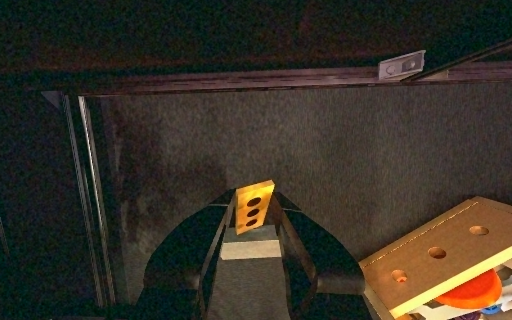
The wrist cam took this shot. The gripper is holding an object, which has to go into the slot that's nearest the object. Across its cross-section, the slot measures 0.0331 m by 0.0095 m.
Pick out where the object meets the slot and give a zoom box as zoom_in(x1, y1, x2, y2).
zoom_in(180, 160, 300, 280)
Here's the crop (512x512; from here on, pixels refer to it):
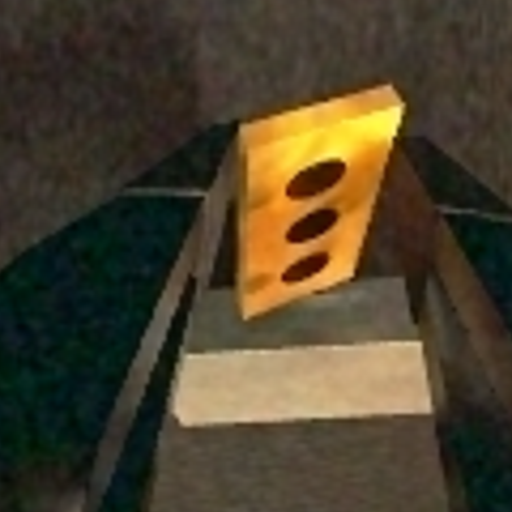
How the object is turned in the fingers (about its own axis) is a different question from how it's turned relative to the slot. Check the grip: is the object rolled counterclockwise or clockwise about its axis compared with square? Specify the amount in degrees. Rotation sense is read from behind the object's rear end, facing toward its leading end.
26° counterclockwise
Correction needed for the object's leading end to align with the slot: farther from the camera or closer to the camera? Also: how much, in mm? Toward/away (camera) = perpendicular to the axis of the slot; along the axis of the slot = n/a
5.0 mm farther
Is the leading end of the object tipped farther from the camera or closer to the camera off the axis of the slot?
Farther
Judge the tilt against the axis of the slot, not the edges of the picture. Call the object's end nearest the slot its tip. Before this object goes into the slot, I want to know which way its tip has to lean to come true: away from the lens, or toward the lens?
Toward the lens
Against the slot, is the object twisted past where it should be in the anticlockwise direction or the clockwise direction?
anticlockwise
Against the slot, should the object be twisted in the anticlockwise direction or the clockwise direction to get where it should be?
clockwise
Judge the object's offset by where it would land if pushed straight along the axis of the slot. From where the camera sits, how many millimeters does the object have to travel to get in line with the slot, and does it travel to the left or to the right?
2.1 mm, to the right
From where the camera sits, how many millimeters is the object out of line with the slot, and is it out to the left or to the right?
2.1 mm, to the left
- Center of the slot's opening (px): [309, 311]
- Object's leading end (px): [295, 288]
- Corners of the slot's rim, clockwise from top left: [249, 298], [368, 290], [371, 325], [247, 332]
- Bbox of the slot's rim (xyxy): [247, 290, 371, 332]
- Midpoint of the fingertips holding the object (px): [314, 139]
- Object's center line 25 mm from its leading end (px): [303, 239]
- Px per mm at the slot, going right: 3.7
